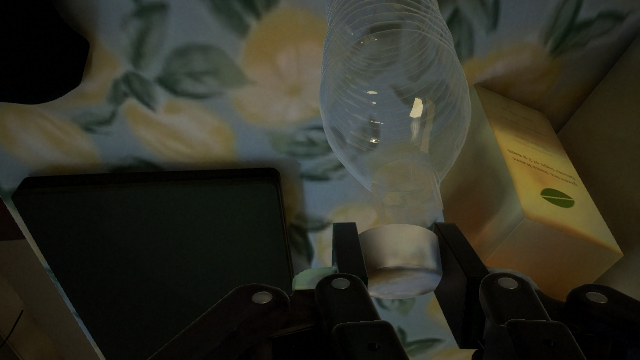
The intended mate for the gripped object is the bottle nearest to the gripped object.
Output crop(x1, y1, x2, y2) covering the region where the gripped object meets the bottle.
crop(310, 140, 470, 300)
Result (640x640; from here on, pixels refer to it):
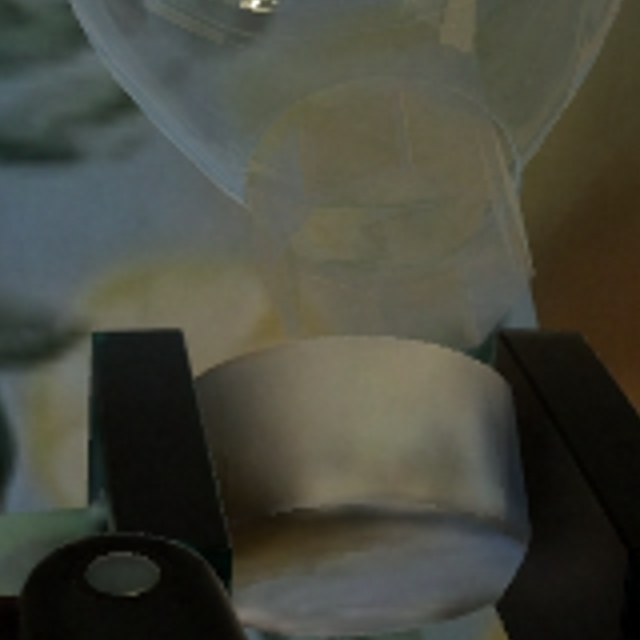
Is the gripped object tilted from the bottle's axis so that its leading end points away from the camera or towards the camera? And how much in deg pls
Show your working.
If it were straight, the gripped object would be seen about 46° from end-on
It's seen about 65° from end-on
Its rear end leans 65 - 46 = 19° away from the camera, so its leading end points towards the camera
Answer: towards, 19°
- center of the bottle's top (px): [393, 271]
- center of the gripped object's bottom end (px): [336, 411]
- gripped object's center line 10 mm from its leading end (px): [347, 529]
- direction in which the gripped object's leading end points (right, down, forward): [-0.01, -0.85, 0.53]
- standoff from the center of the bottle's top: 13.8 mm
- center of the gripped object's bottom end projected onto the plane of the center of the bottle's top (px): [324, 292]
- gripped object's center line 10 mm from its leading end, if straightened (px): [345, 506]
